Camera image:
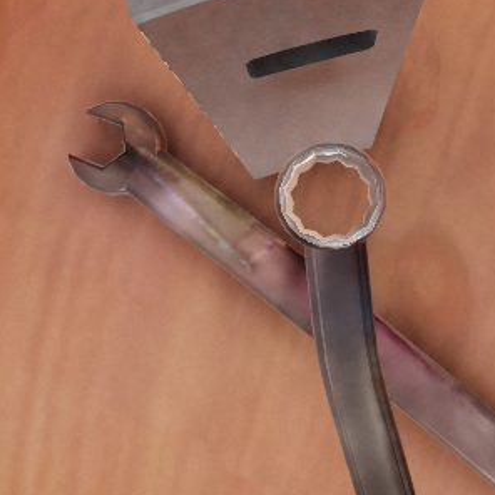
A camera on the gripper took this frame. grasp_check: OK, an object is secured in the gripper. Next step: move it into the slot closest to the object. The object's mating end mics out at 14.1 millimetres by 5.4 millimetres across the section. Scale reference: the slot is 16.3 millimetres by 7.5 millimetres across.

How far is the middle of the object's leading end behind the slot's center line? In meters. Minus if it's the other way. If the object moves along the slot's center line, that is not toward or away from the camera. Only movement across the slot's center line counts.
0.0044
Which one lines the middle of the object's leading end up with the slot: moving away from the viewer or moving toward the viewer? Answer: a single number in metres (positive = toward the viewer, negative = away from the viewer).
0.0044
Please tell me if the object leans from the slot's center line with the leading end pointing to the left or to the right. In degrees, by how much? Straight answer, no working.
0 degrees
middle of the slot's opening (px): (311, 53)
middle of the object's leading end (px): (315, 145)
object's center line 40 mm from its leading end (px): (397, 439)
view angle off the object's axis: 78 degrees
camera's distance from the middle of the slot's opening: 8.1 cm
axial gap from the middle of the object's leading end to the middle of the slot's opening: 0.0109 m
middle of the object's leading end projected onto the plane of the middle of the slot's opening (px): (293, 70)
